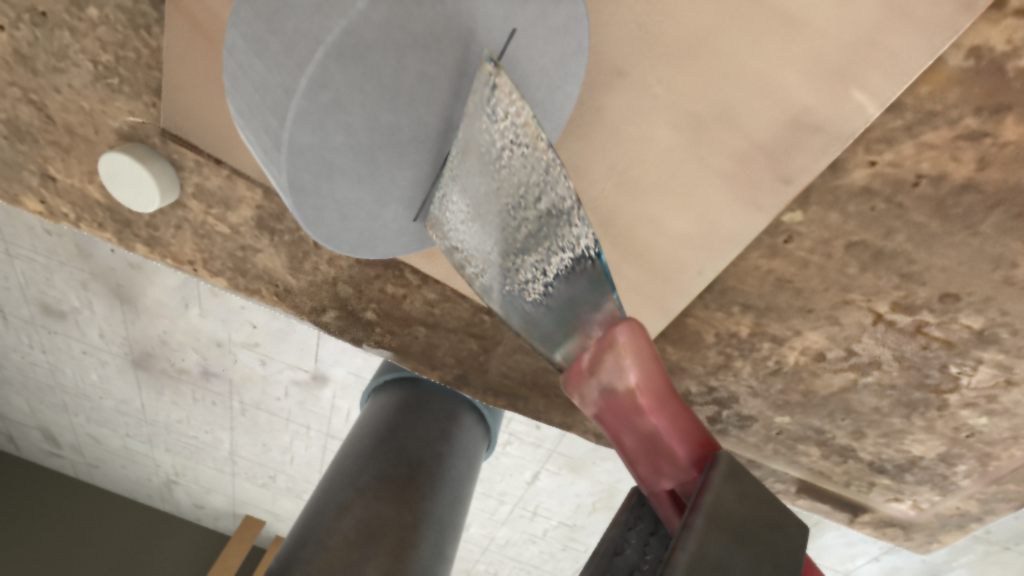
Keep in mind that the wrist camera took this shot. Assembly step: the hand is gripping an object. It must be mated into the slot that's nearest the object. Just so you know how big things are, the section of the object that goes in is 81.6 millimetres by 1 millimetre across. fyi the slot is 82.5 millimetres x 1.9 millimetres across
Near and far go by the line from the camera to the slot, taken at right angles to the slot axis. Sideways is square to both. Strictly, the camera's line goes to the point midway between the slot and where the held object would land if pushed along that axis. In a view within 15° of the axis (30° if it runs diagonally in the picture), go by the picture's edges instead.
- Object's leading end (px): [450, 153]
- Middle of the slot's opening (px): [458, 137]
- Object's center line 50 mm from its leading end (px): [525, 257]
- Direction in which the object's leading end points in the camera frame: [-0.54, -0.78, 0.32]
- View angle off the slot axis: 53°
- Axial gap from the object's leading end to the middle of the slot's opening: 3 mm
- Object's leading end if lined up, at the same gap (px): [463, 143]
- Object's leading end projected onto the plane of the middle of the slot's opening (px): [445, 147]
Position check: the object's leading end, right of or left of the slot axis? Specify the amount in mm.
Left, 6 mm
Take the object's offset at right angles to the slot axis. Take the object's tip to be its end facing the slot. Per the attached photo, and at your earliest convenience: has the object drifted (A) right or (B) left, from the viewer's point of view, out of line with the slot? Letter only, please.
B
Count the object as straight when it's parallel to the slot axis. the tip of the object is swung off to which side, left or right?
right
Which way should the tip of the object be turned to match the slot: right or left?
Left
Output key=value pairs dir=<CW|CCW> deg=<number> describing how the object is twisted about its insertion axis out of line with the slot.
dir=CCW deg=14
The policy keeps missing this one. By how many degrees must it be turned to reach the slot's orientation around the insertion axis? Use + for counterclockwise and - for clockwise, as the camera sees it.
-14°
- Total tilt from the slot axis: 5°
